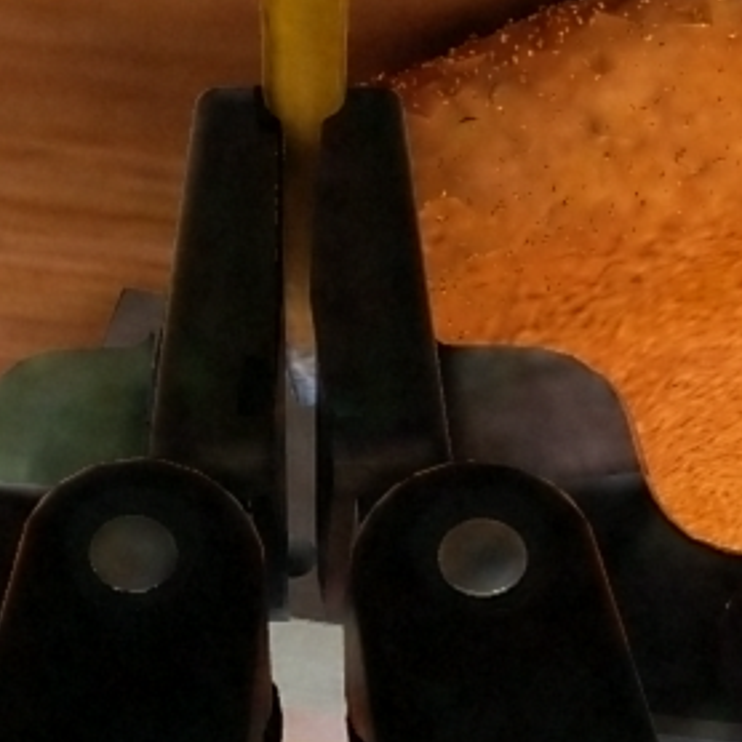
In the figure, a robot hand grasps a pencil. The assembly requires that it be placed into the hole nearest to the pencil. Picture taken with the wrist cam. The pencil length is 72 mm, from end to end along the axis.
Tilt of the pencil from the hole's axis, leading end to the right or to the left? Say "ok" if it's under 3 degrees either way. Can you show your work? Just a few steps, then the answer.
Leading end at [307, 392]
50 mm back along its center line: [303, 22]
If it were straight, that would be at [354, 0]
The difference has a component of 47.3 px to the left
At about 13.44 px/mm, that's 47.3 / 13.44 = 3.5 mm
Its back end leans asin(3.5 / 50) = 4° that way, so its leading end points to the right
=> Right
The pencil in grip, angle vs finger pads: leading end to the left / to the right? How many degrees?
0 degrees
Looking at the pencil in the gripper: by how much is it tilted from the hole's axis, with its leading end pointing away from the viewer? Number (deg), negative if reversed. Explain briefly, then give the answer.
If it were straight, the pencil would be seen about 36° from end-on
It's seen about 32° from end-on
Its back end leans 36 - 32 = 4° toward the viewer, so its leading end points away from the viewer
=> +4
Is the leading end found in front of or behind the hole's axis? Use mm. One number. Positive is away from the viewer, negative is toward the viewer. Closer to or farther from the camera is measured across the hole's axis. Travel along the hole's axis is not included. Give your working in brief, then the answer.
Leading end at [307, 392], hole at [290, 555]
Gap along the axis ≈ 33.2 mm
Pushed straight in, it lands at [291, 532]
Its miss has a component of 22.6 px away from the viewer
Scale that way ≈ 6.5 px/mm
Offset = 22.6 / 6.5 = 3.5 mm
=> +3.5
